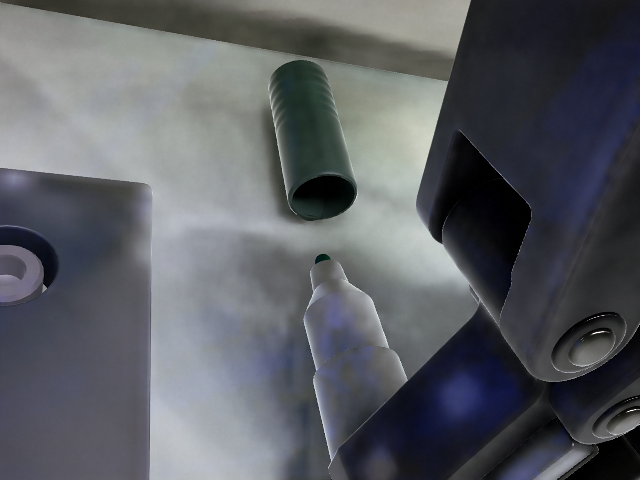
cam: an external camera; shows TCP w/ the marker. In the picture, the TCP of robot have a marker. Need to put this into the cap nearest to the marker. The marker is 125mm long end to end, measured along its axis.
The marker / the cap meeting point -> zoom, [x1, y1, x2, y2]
[200, 160, 450, 410]
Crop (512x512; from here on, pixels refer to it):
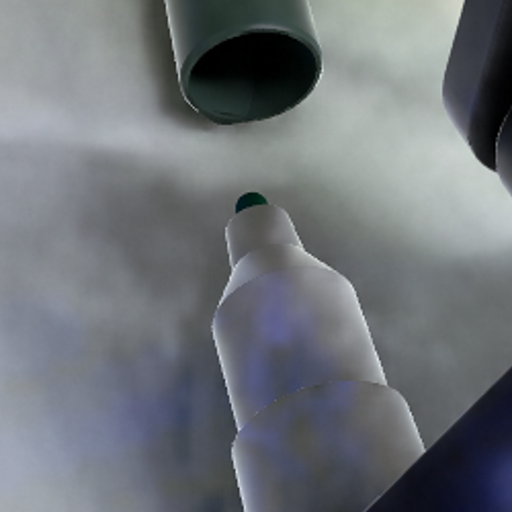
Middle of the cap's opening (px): (252, 77)
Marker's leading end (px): (248, 197)
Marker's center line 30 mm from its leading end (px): (319, 430)
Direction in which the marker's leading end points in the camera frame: [-0.22, -0.72, 0.66]
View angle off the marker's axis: 50.4°
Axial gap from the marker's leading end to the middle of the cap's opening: 1.68 cm
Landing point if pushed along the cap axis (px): (225, 82)

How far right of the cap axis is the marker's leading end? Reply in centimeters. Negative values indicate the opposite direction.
-0.33

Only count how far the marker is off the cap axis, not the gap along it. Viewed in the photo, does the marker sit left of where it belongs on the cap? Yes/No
Yes

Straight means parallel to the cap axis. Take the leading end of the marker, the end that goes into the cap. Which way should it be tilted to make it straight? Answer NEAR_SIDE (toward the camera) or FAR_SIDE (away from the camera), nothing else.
NEAR_SIDE
